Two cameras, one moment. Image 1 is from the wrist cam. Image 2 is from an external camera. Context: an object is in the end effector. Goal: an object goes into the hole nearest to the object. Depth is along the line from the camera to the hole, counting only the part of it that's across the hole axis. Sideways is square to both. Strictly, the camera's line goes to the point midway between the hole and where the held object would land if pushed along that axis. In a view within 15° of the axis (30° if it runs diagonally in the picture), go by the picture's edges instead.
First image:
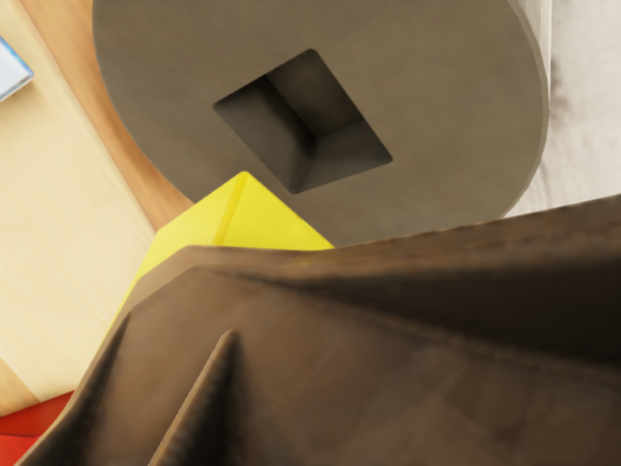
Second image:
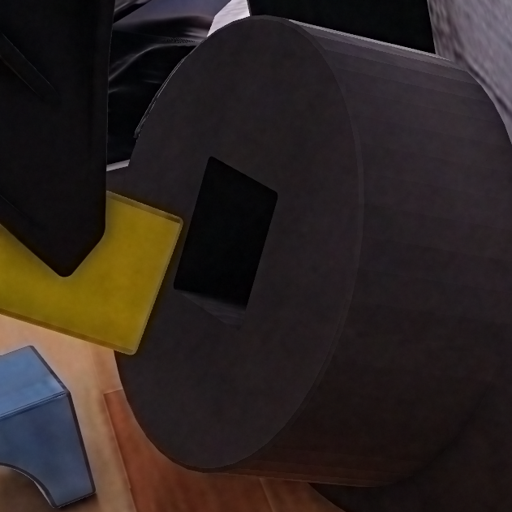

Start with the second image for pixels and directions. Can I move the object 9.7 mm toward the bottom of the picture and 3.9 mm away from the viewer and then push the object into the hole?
No. That move goes the wrong way. Tilt the object's tail end 9° toward the bottom of the picture and 3° away from the viewer, pivoting on its leading end. Twist it 6° clockwise, as seen from its tail end. Shift the object 9.7 mm toward the top of the picture and 3.9 mm away from the viewer. Then guide it straight in.
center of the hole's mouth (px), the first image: x=301, y=132
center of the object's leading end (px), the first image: x=251, y=242
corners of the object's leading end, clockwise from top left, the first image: x=157, y=229, x=245, y=166, x=350, y=256, x=256, y=299
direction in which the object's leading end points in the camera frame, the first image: [0.16, -0.73, 0.67]
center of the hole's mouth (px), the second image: x=224, y=242
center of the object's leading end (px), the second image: x=126, y=273
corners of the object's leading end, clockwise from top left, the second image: x=116, y=193, x=187, y=219, x=136, y=357, x=67, y=325
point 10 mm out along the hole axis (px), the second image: x=184, y=235
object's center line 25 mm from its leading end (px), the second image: x=24, y=239
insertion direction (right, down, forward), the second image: [0.79, 0.13, 0.60]
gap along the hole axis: 24.7 mm
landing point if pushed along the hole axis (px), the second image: x=226, y=288
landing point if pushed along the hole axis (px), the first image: x=289, y=162
